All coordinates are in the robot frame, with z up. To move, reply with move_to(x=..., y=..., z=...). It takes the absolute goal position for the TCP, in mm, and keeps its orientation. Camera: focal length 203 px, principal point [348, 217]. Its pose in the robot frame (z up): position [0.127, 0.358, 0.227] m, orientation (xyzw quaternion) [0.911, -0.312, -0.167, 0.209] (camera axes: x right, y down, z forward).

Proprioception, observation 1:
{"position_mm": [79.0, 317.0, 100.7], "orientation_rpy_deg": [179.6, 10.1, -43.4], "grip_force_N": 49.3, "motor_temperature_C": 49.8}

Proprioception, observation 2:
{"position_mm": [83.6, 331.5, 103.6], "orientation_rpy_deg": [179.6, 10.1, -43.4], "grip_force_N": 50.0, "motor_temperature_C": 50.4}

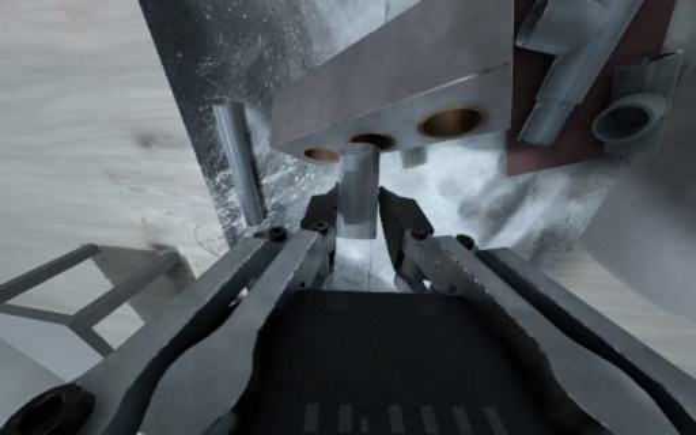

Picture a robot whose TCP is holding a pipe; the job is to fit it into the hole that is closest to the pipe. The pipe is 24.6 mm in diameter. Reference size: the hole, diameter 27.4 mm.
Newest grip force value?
50.0 N

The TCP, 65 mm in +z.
move_to(x=83.6, y=331.5, z=168.6)
